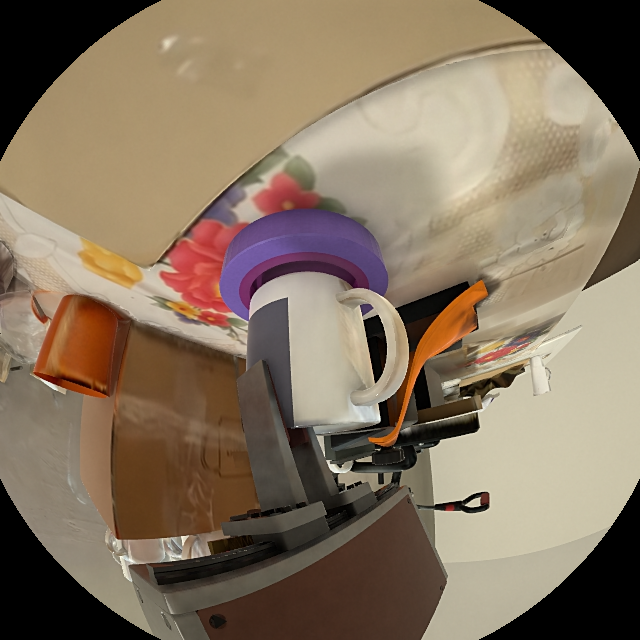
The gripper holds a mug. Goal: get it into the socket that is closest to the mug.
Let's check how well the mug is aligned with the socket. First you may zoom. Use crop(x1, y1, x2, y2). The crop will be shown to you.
crop(140, 220, 410, 490)
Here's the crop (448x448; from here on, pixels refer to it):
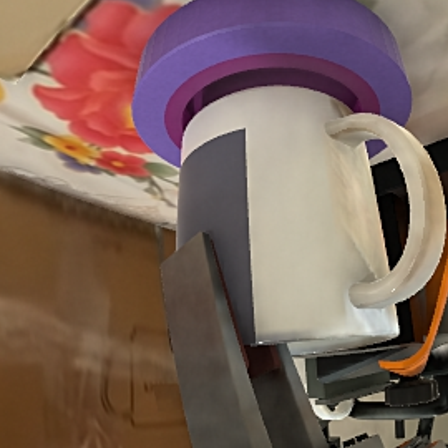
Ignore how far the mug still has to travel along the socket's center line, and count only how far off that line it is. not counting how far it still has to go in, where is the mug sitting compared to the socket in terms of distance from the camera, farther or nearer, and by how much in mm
farther, 4 mm
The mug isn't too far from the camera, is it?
Yes, it is.
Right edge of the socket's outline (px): [362, 123]
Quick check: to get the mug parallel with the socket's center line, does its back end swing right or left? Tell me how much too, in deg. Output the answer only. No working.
1.3 degrees left
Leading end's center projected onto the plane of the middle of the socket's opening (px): [271, 131]
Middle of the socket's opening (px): [272, 127]
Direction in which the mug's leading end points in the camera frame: [-0.09, -0.87, 0.49]
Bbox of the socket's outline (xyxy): [181, 67, 362, 168]
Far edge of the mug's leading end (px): [274, 176]
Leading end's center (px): [272, 137]
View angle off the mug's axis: 56.5 degrees
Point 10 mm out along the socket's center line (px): [273, 146]
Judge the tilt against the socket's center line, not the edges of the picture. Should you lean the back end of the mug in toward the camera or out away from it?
away
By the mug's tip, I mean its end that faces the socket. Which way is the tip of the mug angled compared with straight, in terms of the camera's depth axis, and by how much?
Away from the camera, 2.2°
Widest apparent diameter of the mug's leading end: 165 px
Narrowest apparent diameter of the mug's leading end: 93 px
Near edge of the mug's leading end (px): [269, 83]
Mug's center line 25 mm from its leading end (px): [275, 186]
